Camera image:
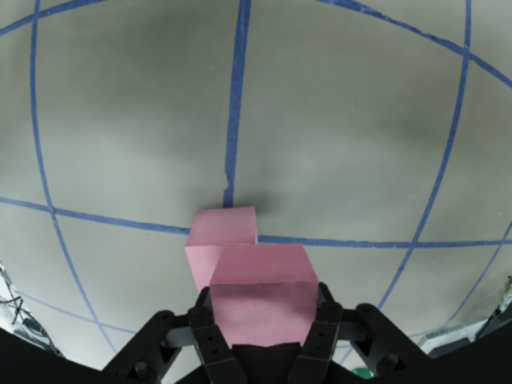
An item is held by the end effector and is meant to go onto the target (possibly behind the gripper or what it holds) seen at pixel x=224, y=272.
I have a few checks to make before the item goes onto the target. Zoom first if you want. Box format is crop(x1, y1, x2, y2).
crop(90, 104, 370, 384)
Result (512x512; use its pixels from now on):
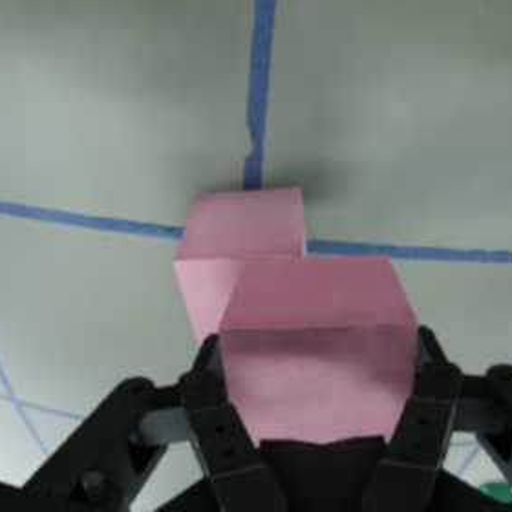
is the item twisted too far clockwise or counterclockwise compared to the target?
clockwise
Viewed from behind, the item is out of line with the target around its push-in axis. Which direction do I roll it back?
Counterclockwise
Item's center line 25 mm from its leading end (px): [318, 349]
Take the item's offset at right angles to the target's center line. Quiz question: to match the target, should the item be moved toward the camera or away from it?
Away from it
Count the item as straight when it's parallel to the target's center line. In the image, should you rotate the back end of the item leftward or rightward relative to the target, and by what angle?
Rightward, 2°
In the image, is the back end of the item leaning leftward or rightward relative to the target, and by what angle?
Leftward, 2°
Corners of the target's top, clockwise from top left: [171, 260], [302, 253], [311, 345], [199, 349]
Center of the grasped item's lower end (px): [317, 318]
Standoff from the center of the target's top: 17.2 mm
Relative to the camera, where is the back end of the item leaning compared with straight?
Toward the camera
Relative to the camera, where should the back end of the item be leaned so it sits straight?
Away from the camera
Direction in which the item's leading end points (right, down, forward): [0.01, -0.15, 0.99]
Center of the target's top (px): [245, 307]
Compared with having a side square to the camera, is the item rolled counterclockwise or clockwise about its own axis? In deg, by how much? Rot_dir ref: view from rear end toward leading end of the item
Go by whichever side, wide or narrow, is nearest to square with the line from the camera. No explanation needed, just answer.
0 deg
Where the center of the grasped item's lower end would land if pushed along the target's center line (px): [316, 292]
